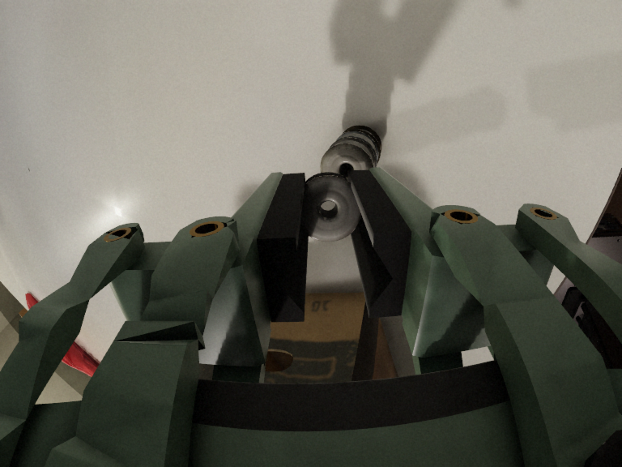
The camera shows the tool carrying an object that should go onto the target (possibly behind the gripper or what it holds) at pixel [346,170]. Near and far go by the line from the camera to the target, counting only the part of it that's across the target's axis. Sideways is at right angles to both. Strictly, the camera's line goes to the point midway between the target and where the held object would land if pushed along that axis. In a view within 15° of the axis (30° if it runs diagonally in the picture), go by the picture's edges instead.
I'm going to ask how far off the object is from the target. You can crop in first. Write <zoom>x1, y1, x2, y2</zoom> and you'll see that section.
<zoom>250, 110, 400, 260</zoom>
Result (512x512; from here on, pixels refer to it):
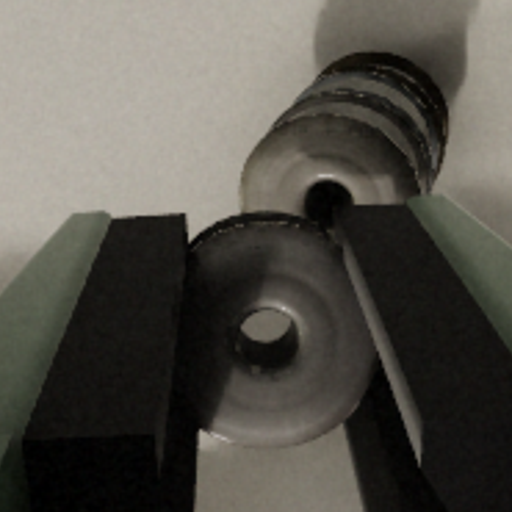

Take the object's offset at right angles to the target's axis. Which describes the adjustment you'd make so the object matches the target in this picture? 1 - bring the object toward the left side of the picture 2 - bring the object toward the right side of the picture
2

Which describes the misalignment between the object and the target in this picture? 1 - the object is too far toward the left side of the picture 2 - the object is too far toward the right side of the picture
1

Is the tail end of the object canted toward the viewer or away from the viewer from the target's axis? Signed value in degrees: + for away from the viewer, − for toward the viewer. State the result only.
-20

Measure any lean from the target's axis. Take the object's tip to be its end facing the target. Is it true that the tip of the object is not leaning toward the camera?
Yes

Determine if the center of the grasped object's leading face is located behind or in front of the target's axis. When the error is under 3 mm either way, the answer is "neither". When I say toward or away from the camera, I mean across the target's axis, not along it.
Behind

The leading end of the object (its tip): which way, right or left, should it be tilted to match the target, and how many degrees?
Right, 7°

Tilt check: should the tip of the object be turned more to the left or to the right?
right
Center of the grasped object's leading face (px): (264, 314)
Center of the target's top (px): (328, 205)
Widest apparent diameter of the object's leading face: 209 px
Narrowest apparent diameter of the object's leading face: 203 px
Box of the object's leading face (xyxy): [160, 210, 368, 414]
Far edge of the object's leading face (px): (223, 407)
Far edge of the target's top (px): (290, 280)
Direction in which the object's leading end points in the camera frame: [0.03, -0.31, 0.95]
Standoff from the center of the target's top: 18.4 mm
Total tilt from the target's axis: 21°
